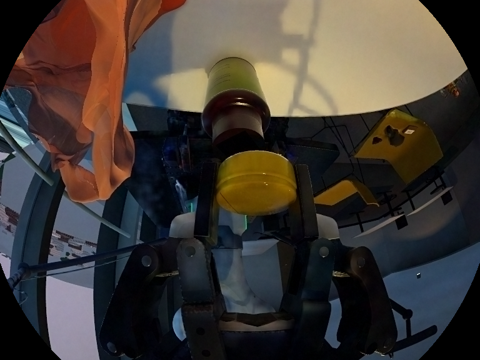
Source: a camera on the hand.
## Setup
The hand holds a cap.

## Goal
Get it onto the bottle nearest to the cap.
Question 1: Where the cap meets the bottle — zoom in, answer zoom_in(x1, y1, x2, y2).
zoom_in(170, 80, 330, 240)
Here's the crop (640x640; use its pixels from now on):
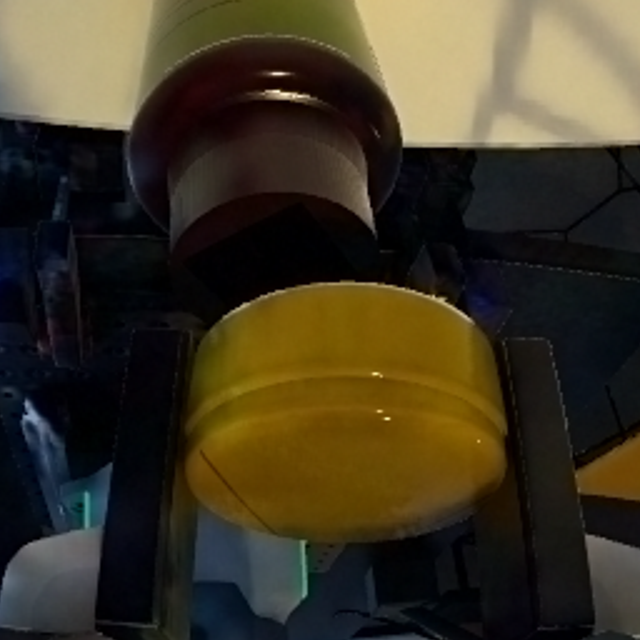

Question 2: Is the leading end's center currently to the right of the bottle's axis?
Yes

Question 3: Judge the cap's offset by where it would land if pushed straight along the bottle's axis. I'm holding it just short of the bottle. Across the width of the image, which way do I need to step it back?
To the left.

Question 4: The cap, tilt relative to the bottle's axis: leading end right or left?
Right

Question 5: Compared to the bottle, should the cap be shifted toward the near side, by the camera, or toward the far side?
Toward the far side, 2 mm.
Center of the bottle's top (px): (275, 271)
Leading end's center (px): (344, 380)
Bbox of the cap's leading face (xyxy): [194, 281, 495, 448]
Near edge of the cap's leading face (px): (339, 282)
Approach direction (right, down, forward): [-0.07, -0.85, 0.53]
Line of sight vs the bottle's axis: 47°
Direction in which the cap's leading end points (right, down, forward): [0.04, -0.86, 0.51]
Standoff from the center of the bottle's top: 22 mm
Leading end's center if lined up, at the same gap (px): (286, 394)
